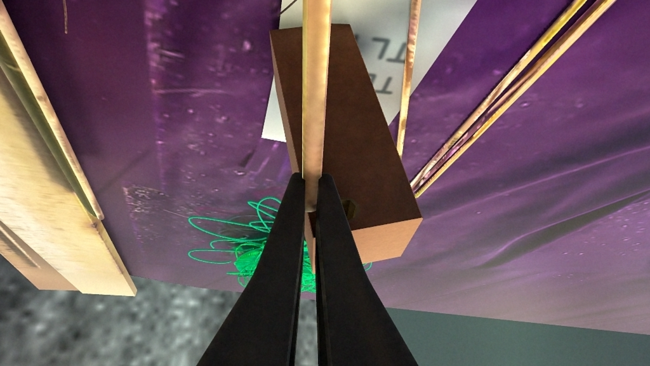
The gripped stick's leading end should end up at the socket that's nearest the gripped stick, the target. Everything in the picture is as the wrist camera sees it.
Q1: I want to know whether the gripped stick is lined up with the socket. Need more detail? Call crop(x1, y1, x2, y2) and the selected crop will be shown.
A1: crop(220, 130, 370, 280)
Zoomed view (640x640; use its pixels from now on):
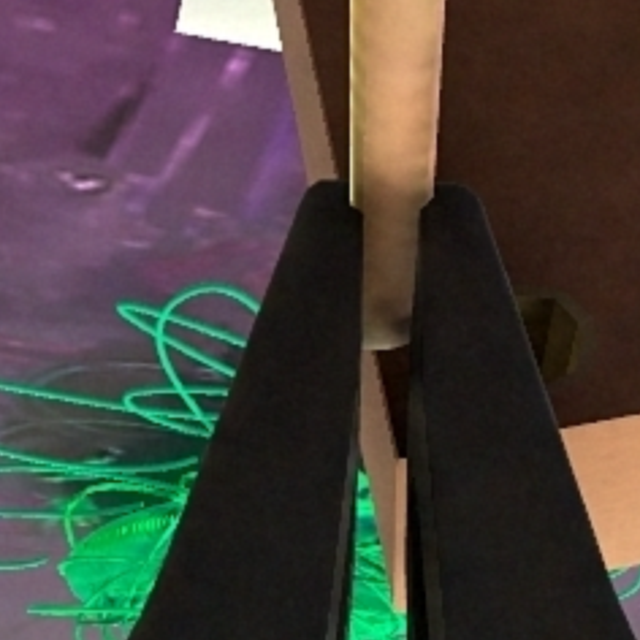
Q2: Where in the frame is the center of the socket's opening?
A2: (512,343)
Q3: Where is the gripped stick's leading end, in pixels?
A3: (387,330)
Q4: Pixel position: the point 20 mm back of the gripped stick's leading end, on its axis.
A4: (392,172)
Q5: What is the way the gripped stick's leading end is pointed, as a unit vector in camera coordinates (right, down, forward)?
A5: [-0.05, 0.50, 0.87]
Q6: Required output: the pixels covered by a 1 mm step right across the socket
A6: 14.5
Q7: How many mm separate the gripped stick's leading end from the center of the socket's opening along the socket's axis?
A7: 4 mm
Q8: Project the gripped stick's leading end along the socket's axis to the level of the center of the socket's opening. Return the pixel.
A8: (387,355)
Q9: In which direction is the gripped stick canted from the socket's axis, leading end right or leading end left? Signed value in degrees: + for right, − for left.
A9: -0.8
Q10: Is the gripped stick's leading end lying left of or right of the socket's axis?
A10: Left
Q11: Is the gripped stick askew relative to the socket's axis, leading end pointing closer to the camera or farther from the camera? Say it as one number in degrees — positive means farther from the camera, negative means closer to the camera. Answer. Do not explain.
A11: 0.5
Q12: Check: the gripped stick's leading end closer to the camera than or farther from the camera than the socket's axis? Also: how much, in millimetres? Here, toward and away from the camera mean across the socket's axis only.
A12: 2 mm closer
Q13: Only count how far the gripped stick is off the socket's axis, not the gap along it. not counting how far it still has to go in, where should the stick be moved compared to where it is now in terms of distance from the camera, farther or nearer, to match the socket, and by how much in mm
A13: farther, 2 mm
